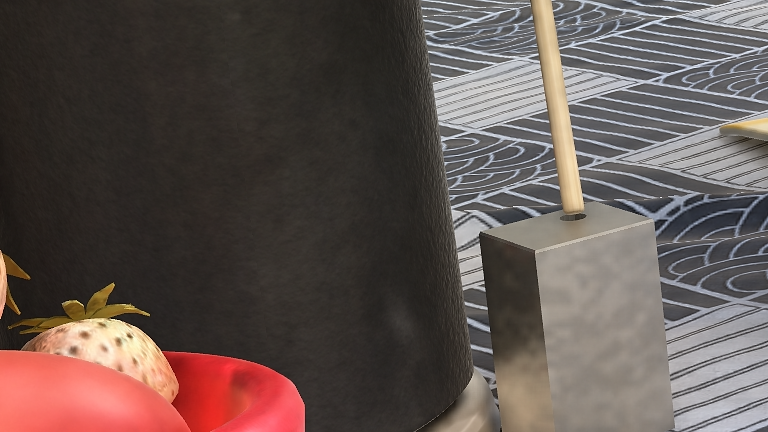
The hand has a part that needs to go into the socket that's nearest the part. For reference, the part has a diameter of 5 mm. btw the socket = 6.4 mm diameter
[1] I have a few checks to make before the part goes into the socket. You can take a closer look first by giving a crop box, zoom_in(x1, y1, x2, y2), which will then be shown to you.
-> zoom_in(470, 70, 670, 270)
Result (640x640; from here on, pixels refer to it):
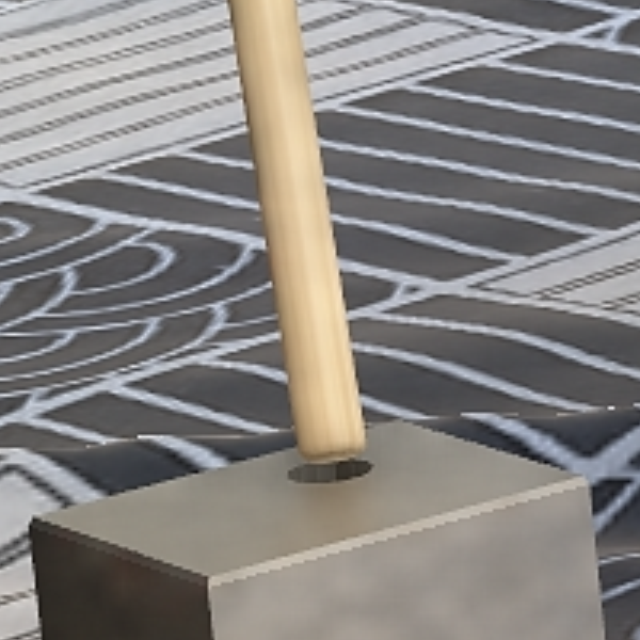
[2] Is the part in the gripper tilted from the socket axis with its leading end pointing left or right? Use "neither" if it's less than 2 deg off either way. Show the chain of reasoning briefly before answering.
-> Leading end at (333, 457)
30 mm back along its center line: (270, 56)
If it were straight, that would be at (289, 53)
The difference has a component of 19.9 px left
At about 13.92 px/mm, that's 19.9 / 13.92 = 1.4 mm
Its tail end leans asin(1.4 / 30) = 3° that way, so its leading end points right
Answer: Right
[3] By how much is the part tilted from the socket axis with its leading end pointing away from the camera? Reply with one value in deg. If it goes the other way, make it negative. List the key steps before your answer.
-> If it were straight, the part would be seen about 75° from end-on
It's seen about 100° from end-on
Its tail end leans 100 - 75 = 25° farther from the camera, so its leading end points closer to the camera
Answer: -25
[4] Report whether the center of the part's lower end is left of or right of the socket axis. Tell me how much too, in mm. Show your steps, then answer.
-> Leading end at (333, 457), socket at (329, 471)
Gap along the axis ≈ 1.0 mm
Pushed straight in, it lands at (335, 469)
Its miss has a component of 5.6 px right
Scale that way ≈ 13.89 px/mm
Offset = 5.6 / 13.89 = 0.4 mm
Answer: Right, 0.4 mm
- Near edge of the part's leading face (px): (332, 451)
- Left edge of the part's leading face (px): (299, 462)
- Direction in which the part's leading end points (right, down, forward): [0.14, 0.97, -0.19]
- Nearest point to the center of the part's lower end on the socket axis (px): (328, 458)
